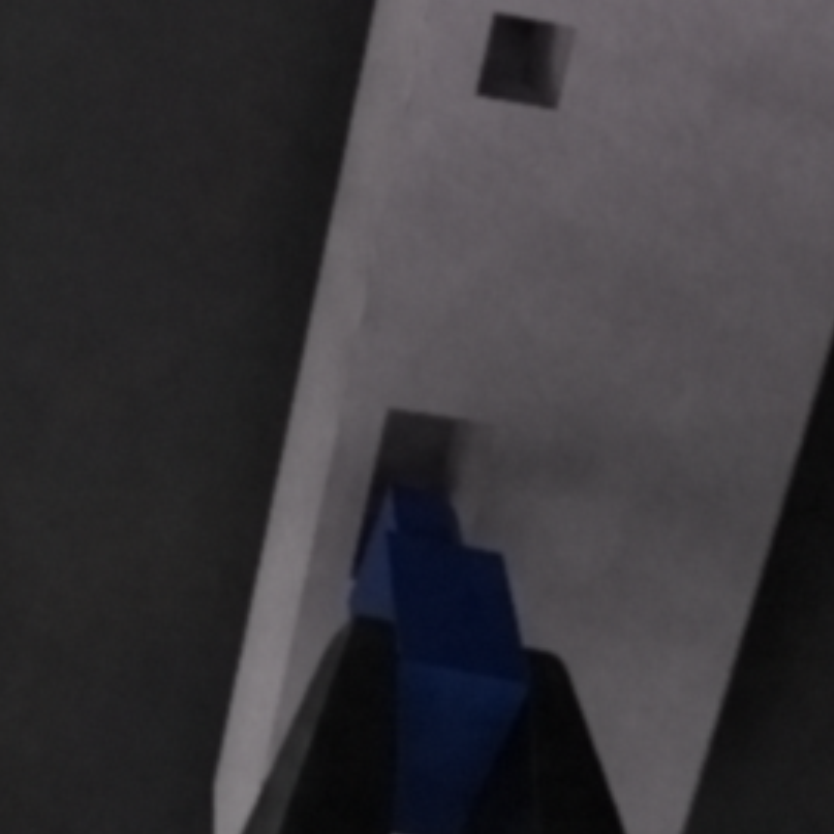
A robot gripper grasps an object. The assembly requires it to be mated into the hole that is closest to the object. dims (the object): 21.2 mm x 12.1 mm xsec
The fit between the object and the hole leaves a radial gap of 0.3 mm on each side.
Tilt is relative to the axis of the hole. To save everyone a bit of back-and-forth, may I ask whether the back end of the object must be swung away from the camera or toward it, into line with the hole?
Toward
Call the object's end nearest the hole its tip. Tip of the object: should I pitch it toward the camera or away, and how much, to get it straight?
Away, 9.2°
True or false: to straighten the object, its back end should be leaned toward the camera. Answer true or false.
true
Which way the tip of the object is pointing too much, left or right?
It points too much to the right.
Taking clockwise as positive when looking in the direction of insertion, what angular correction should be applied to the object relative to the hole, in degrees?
-3.3°
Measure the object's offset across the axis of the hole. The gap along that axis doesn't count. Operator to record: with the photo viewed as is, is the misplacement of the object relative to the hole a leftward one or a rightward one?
Leftward
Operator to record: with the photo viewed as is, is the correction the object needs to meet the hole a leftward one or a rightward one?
Rightward
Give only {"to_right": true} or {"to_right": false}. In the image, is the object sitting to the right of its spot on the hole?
{"to_right": false}
